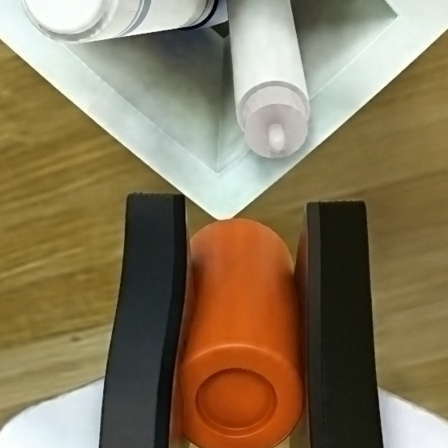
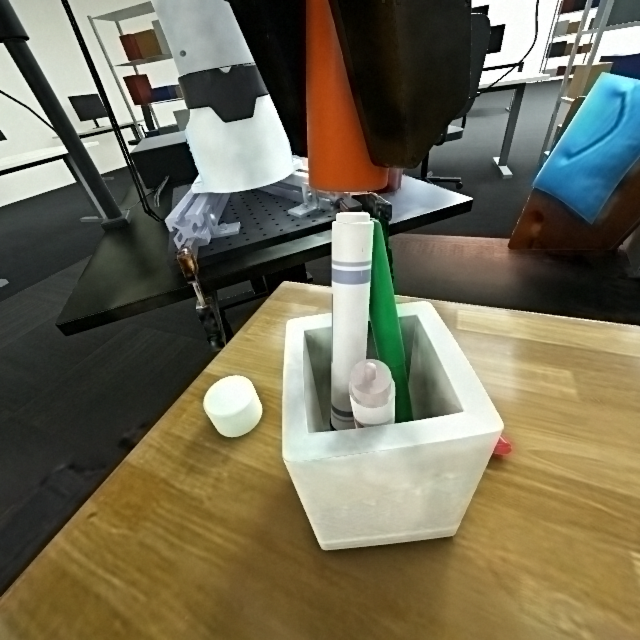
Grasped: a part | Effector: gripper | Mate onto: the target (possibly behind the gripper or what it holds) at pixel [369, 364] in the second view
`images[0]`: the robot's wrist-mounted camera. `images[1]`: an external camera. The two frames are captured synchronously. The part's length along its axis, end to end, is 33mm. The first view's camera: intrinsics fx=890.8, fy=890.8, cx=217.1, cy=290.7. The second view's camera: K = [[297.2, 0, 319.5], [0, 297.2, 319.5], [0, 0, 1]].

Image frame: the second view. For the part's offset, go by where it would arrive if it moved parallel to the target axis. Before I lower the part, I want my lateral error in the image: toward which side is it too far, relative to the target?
The left.

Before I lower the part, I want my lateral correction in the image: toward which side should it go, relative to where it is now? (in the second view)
The right.

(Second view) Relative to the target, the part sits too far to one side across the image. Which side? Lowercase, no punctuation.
left

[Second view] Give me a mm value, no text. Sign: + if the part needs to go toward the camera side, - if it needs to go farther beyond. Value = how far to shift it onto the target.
7.4

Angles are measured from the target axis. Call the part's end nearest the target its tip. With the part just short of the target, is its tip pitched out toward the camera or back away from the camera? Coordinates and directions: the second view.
Out toward the camera

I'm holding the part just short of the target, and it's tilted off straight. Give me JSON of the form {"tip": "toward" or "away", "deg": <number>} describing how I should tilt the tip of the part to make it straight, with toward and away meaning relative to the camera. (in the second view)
{"tip": "away", "deg": 7}

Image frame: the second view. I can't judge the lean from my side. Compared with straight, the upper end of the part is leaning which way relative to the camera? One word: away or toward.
away

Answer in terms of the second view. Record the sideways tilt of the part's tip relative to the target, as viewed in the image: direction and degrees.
Left, 6°

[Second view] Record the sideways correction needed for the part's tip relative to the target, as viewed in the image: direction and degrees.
Right, 6°
